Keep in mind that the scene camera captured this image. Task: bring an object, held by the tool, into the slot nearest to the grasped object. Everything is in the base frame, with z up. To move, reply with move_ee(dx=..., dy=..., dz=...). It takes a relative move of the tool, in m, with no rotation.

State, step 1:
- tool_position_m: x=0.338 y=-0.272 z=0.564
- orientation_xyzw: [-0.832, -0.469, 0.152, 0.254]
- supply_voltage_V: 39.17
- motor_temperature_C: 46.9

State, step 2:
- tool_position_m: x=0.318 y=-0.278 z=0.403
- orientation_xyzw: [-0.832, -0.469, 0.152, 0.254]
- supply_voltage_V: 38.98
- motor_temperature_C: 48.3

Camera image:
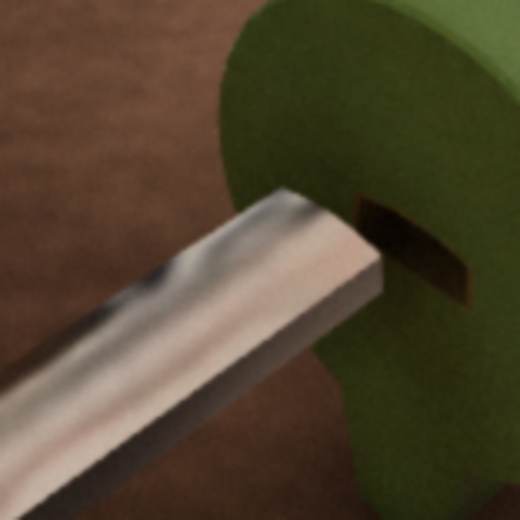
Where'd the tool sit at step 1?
x=0.338 y=-0.272 z=0.564

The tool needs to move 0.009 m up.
move_ee(dx=0.000, dy=0.000, dz=0.009)
